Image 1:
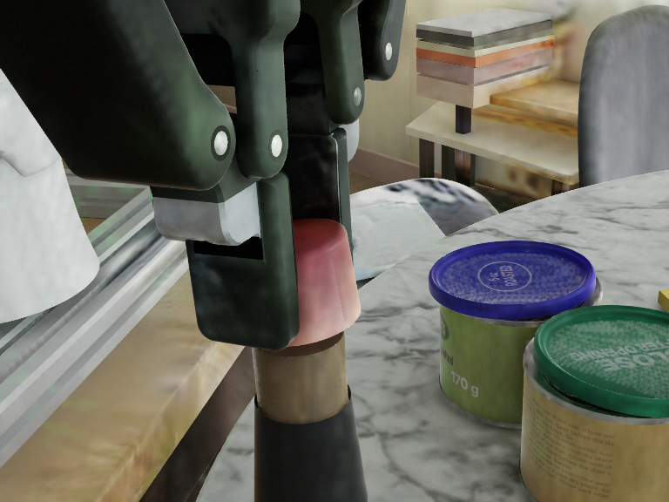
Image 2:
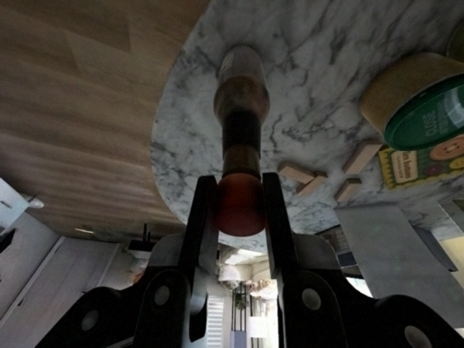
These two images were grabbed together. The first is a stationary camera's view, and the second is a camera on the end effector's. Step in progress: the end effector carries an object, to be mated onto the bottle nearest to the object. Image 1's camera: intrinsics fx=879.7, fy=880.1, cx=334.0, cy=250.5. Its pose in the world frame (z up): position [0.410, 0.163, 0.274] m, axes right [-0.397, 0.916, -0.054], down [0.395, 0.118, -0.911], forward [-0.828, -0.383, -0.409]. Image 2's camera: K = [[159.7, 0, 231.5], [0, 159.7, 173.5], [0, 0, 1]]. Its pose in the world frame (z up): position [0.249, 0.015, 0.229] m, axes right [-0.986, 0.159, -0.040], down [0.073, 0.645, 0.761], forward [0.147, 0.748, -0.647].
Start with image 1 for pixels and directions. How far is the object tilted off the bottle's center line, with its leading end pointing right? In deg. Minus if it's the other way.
8
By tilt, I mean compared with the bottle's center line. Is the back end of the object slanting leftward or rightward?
It slants leftward.
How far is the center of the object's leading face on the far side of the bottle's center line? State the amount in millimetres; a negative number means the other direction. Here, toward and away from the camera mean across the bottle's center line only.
-2.3
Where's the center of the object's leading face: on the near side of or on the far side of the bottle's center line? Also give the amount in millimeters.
Near side, 2.3 mm
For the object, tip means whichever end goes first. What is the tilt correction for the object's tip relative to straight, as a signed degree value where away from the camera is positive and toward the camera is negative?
+4°
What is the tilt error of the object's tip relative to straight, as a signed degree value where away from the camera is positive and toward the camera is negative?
-4°
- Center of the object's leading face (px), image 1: (306, 319)
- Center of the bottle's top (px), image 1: (297, 332)
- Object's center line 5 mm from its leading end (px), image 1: (301, 299)
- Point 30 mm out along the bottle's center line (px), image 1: (287, 208)
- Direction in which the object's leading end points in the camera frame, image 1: [0.20, 0.92, 0.35]
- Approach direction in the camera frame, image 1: [0.05, 0.91, 0.41]
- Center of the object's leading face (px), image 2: (240, 190)
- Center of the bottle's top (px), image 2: (241, 180)
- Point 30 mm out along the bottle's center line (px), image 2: (241, 238)
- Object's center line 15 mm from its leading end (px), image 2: (238, 214)
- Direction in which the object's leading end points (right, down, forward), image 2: [0.07, -0.65, 0.76]
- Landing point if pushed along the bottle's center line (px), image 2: (240, 184)
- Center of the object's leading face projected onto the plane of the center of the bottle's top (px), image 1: (307, 336)
